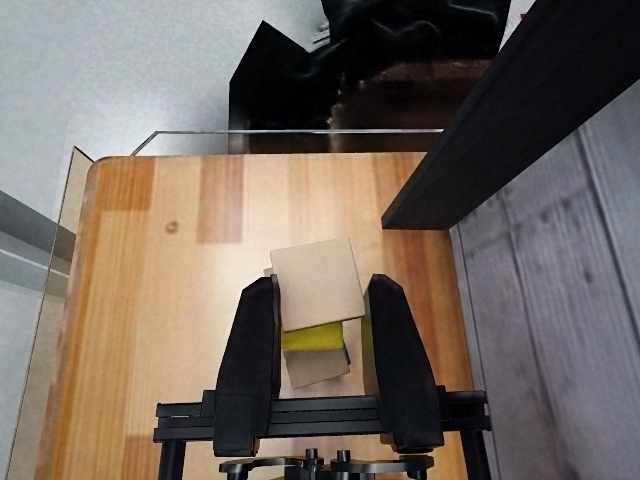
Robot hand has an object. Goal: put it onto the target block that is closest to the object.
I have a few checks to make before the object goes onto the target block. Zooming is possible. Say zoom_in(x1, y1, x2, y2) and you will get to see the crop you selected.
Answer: zoom_in(200, 190, 410, 400)
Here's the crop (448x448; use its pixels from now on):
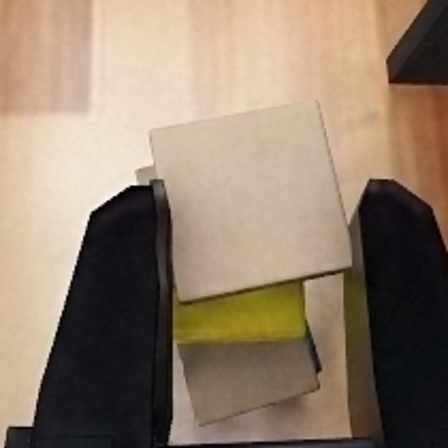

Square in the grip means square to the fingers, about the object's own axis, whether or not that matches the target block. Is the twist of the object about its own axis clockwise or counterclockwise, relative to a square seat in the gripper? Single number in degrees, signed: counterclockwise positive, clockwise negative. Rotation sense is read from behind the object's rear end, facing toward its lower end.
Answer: 10.8

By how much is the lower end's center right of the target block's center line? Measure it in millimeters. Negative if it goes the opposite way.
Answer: 2.7

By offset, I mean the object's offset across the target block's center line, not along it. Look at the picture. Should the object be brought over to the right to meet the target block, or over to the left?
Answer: left

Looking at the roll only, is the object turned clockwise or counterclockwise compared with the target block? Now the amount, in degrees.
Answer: counterclockwise, 10.6 degrees

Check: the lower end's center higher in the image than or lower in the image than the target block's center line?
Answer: higher

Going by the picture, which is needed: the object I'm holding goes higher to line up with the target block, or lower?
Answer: lower

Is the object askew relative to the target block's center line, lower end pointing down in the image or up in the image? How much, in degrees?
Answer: up, 1.5 degrees

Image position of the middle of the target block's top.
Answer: [229, 265]

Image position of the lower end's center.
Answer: [246, 209]

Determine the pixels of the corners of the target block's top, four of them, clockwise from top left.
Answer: [154, 195], [301, 194], [307, 337], [151, 341]

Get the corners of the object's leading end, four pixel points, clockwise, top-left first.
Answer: [152, 147], [308, 119], [343, 273], [180, 307]

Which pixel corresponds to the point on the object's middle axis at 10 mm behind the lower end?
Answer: [249, 200]

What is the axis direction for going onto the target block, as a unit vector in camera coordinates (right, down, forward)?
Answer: [-0.06, 0.30, 0.95]

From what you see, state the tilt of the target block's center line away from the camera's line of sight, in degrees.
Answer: 6.7 degrees

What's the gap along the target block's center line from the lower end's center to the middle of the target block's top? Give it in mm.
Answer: Can't tell exactly when looking along the axis: about 8 to 25 mm. A look from the side would help.

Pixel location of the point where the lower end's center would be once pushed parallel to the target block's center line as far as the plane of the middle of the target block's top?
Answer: [243, 222]
